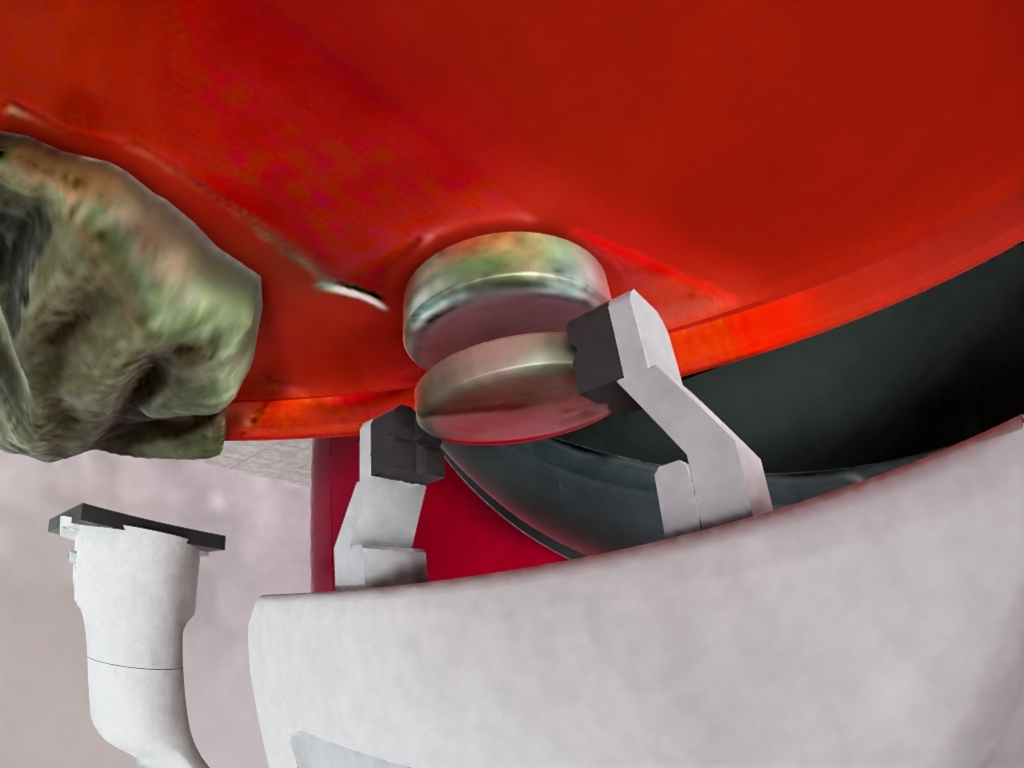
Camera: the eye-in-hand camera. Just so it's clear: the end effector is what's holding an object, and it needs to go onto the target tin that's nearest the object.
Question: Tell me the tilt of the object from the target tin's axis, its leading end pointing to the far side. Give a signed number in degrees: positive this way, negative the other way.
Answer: -3
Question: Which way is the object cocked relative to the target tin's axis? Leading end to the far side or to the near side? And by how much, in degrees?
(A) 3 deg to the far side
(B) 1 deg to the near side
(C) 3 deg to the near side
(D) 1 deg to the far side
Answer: C
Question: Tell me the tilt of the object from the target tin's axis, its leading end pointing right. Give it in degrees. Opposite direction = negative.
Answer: -3
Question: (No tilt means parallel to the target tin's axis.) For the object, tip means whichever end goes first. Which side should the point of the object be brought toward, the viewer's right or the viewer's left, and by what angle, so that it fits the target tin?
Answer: The viewer's right, 3°
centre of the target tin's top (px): [511, 342]
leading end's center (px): [521, 382]
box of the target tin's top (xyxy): [403, 277, 616, 388]
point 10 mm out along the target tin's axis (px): [514, 376]
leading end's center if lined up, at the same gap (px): [515, 383]
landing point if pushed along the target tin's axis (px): [516, 341]
